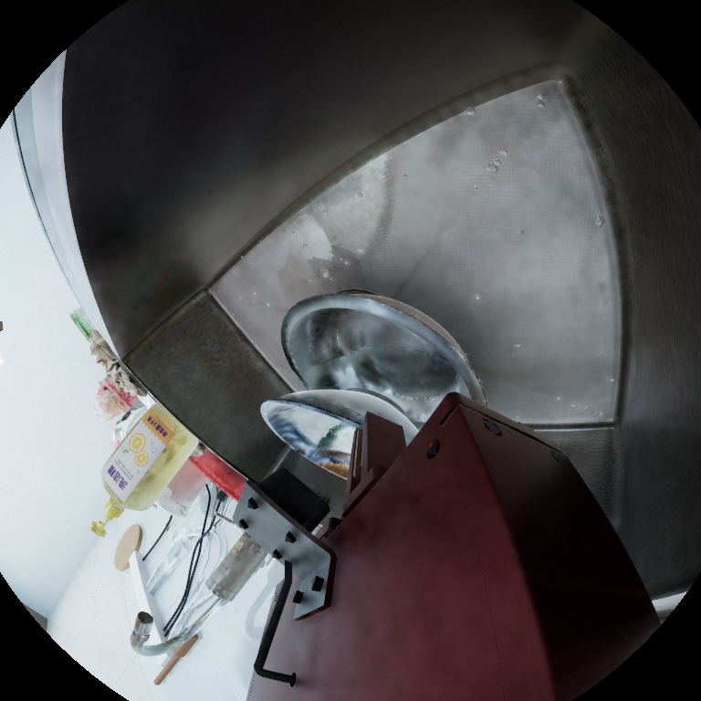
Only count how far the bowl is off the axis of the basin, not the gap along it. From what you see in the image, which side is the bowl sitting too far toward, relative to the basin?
The right
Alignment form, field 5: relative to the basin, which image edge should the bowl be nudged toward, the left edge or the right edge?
Left edge
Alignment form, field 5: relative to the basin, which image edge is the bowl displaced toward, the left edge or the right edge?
Right edge
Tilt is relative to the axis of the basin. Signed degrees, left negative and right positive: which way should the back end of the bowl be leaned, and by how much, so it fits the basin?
-5°
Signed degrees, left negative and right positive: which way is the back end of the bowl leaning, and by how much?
+5°
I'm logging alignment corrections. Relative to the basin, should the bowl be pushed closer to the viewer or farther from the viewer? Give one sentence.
It should be pushed farther from the viewer.
